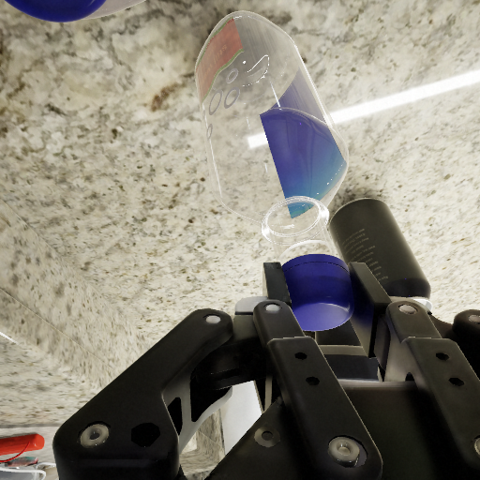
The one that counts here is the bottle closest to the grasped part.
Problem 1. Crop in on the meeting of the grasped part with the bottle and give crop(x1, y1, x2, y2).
crop(260, 210, 380, 330)
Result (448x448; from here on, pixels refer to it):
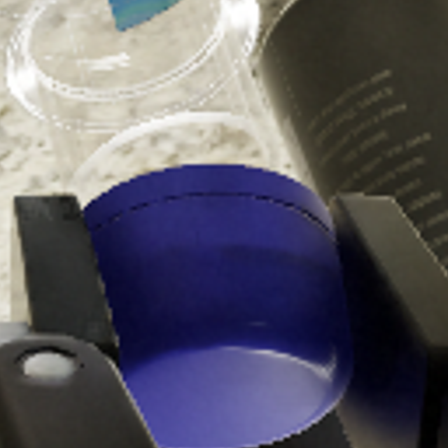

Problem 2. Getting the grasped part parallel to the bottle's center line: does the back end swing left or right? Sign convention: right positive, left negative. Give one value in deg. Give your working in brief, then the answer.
Leading end at [196, 241]
10 mm back along its center line: [206, 318]
If it were straight, that would be at [219, 317]
The difference has a component of 13.5 px left
At about 9.37 px/mm, that's 13.5 / 9.37 = 1.4 mm
Its back end leans asin(1.4 / 10) = 8° that way, so its leading end points right
=> 8
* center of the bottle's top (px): [173, 182]
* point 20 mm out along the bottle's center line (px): [219, 330]
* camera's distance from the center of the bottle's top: 17.6 cm
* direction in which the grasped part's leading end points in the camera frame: [0.00, -0.78, 0.63]
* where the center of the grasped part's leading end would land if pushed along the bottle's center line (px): [177, 181]
